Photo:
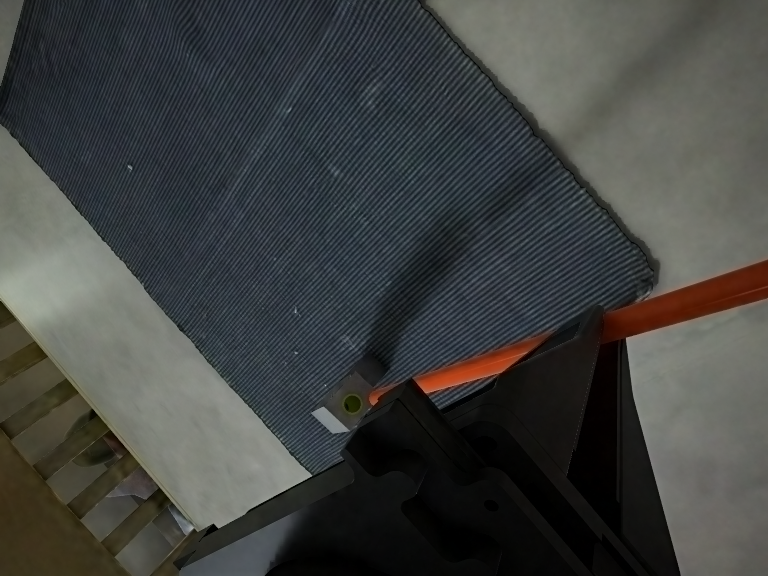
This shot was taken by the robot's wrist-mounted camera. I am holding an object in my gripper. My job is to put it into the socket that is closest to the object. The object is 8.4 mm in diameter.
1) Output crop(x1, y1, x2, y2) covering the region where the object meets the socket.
crop(320, 340, 420, 440)
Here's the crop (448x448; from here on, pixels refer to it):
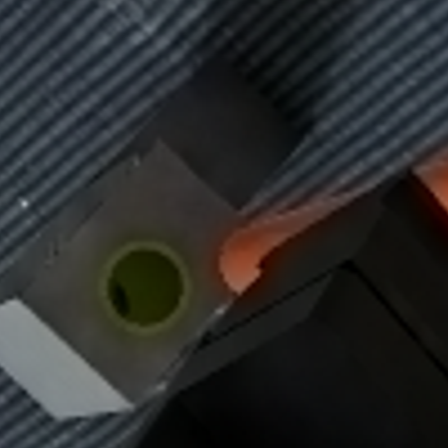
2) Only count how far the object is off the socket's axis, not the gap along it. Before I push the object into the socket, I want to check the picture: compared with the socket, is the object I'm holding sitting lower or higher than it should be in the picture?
higher
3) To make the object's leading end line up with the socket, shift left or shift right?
left
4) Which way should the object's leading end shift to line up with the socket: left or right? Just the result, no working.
left
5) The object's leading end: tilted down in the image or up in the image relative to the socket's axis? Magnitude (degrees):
Can't tell exactly from this view: probably between 67° up and 12° down. I'd look again from closer, or from another side.
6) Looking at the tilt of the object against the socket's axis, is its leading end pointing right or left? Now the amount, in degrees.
Unclear from this view: somewhere between 47° left and 31° right. I'd look again from closer, or from another side.
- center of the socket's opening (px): [145, 287]
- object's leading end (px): [252, 263]
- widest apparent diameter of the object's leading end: 73 px
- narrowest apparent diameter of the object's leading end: 63 px
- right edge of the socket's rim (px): [182, 287]
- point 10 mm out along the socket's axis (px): [160, 281]
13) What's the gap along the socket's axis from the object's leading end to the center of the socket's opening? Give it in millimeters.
Unclear when looking along the axis: roughly 0 to 27 mm. A side view would help.
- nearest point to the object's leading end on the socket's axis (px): [159, 281]
